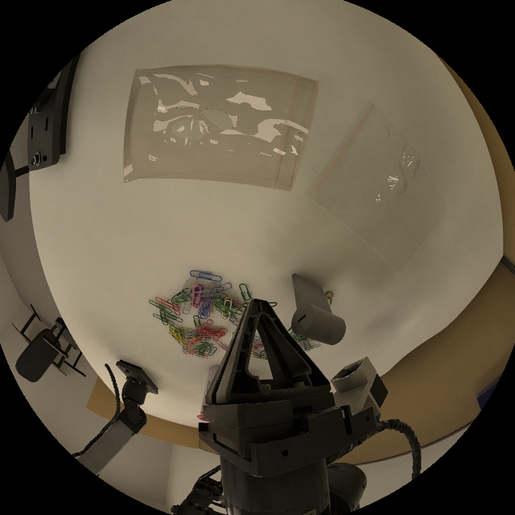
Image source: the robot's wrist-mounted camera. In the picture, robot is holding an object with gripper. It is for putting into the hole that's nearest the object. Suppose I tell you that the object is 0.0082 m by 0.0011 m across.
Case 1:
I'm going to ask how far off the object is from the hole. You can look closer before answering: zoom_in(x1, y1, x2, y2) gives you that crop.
zoom_in(230, 250, 330, 350)
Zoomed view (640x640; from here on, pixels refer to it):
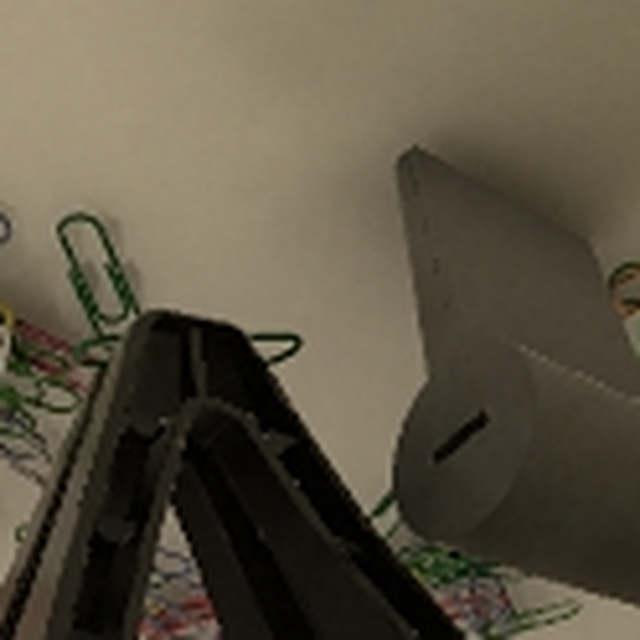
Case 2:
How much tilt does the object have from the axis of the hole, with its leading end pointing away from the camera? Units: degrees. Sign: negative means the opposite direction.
11
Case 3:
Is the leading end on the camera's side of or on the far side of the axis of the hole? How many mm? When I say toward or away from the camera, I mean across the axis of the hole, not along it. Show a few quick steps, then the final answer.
Leading end at [297, 349], hole at [459, 438]
Gap along the axis ≈ 9.8 mm
Pushed straight in, it lands at [358, 375]
Its miss has a component of 117.1 px away from the camera
Scale that way ≈ 4.58 px/mm
Offset = 117.1 / 4.58 = 25.6 mm
=> 25.6 mm to the far side
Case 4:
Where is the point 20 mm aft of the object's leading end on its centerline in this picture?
[159, 352]
